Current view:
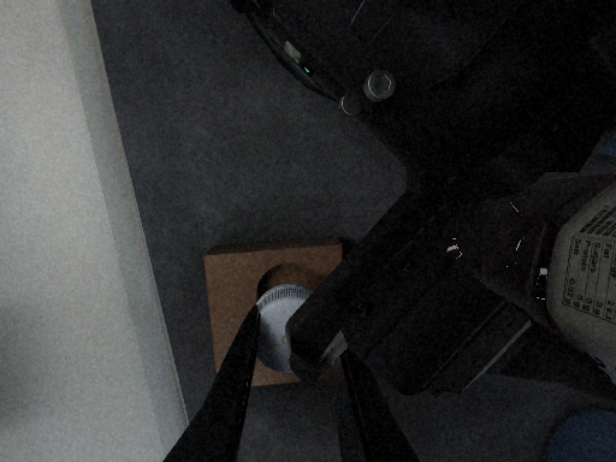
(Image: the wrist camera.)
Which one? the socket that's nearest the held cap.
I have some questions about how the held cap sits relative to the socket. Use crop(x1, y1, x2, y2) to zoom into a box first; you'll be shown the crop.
crop(210, 260, 360, 410)
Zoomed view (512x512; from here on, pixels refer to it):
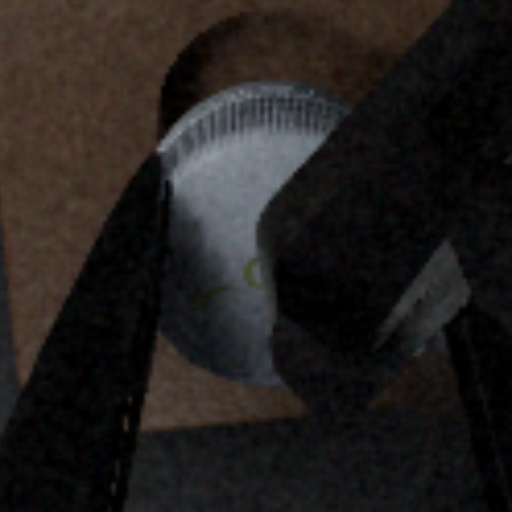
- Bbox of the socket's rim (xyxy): [156, 9, 386, 231]
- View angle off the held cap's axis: 24.2 deg
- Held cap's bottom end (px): (274, 201)
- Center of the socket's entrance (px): (272, 121)
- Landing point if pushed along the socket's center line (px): (270, 122)
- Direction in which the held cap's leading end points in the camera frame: [-0.08, -0.18, 0.98]
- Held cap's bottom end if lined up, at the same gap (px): (276, 200)
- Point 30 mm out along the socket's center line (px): (276, 196)
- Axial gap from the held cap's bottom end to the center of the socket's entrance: 31.1 mm

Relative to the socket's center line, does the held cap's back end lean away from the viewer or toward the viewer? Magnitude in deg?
Away, 3.6 deg

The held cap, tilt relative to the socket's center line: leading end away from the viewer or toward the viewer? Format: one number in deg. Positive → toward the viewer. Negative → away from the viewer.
3.6
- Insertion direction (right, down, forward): [-0.07, -0.12, 0.99]
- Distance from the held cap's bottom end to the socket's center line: 0.3 mm
